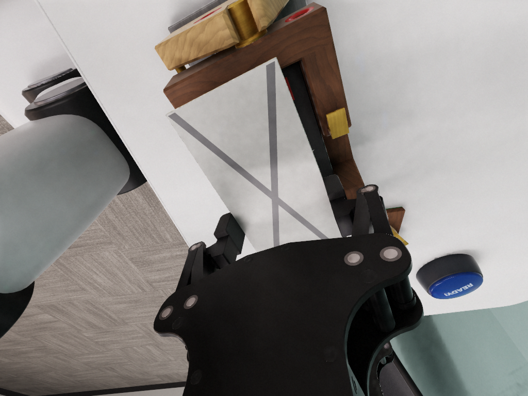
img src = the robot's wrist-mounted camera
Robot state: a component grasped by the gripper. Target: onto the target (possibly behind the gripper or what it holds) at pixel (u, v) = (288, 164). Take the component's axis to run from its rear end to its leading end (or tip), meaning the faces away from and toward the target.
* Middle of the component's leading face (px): (274, 195)
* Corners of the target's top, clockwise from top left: (207, 99), (297, 56), (345, 209), (283, 228)
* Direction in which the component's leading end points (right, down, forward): [0.03, -0.56, 0.83]
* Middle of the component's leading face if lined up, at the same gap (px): (297, 206)
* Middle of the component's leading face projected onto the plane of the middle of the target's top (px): (270, 154)

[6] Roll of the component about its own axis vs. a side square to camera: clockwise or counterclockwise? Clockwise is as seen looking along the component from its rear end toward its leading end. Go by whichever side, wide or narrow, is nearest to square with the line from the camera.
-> Counterclockwise

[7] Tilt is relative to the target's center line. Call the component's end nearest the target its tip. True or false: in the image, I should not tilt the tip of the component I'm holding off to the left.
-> False

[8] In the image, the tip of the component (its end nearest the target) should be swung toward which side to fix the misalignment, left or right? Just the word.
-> left

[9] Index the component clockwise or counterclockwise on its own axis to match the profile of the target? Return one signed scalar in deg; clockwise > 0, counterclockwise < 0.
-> 1

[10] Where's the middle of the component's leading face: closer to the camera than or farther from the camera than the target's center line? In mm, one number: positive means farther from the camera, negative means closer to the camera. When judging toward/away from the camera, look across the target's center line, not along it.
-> -10.7

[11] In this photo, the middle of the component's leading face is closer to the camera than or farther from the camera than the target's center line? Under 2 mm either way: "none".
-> Closer

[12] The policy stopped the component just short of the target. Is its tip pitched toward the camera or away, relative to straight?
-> Its tip is pitched away from the camera.

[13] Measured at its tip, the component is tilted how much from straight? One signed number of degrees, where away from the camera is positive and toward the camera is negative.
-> +8°
